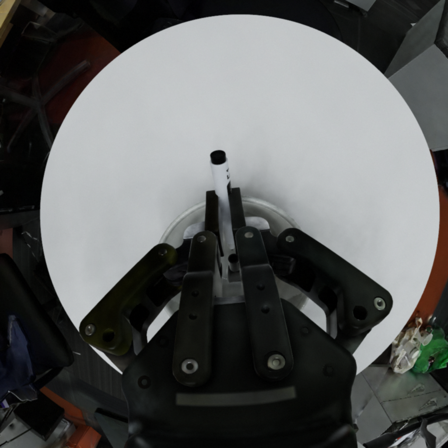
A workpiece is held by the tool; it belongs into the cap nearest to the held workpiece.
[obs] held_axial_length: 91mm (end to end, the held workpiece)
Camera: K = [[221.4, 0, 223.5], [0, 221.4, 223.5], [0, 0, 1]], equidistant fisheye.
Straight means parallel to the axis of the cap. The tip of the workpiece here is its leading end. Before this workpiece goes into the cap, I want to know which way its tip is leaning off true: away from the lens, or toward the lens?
Toward the lens
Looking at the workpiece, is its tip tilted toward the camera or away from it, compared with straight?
toward
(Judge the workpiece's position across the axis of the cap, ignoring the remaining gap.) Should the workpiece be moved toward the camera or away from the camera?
away from the camera
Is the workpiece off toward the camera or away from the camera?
toward the camera
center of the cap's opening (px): (233, 258)
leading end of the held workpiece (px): (232, 250)
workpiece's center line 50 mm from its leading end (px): (226, 208)
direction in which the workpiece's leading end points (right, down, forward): [0.11, 0.64, 0.76]
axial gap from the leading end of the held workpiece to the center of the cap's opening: 18.0 mm
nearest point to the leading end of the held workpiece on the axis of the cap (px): (232, 248)
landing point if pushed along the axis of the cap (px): (233, 260)
